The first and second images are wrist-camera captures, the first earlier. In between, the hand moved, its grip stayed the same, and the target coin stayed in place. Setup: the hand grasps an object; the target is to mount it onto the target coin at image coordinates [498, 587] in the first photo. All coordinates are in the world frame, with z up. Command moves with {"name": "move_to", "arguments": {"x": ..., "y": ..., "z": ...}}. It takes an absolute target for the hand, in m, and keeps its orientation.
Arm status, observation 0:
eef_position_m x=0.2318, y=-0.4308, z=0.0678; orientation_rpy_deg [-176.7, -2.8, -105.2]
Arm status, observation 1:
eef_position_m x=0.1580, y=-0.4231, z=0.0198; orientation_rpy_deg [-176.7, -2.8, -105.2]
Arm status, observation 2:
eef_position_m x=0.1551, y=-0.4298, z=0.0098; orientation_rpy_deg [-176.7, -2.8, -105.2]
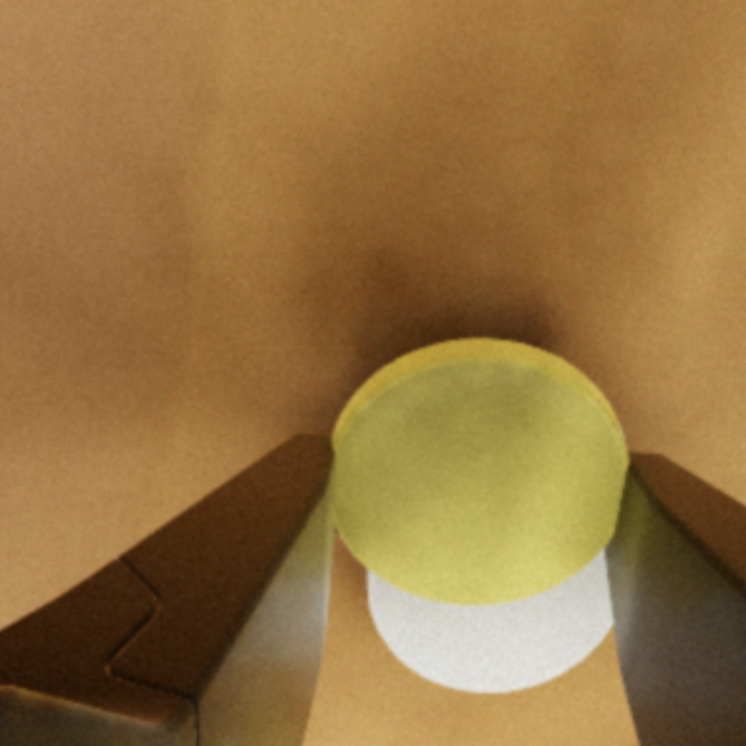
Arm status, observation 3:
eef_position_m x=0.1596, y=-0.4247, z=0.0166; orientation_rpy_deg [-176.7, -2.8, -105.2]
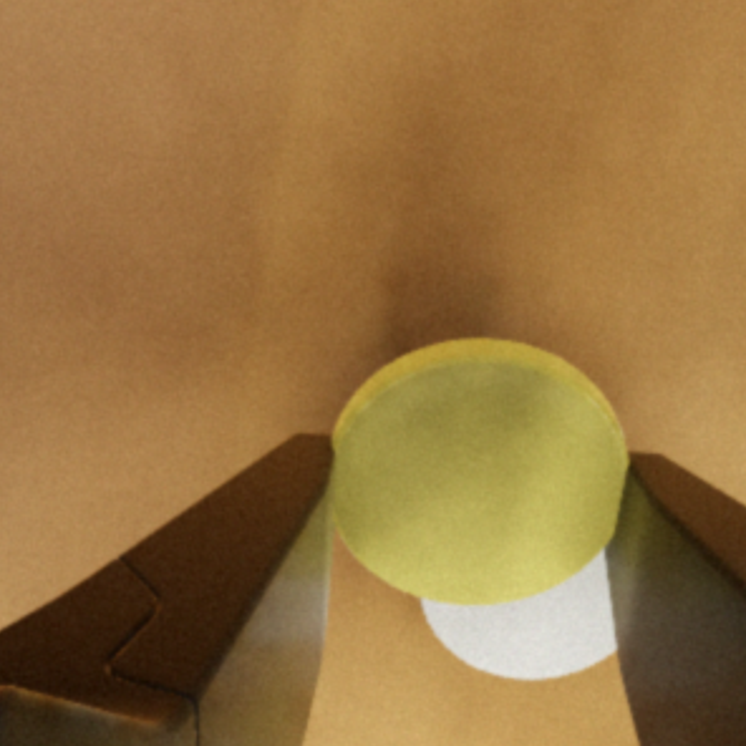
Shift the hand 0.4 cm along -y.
{"name": "move_to", "arguments": {"x": 0.1596, "y": -0.4287, "z": 0.0166}}
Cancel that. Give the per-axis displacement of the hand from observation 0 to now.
x=-0.0722, y=0.0061, z=-0.0512
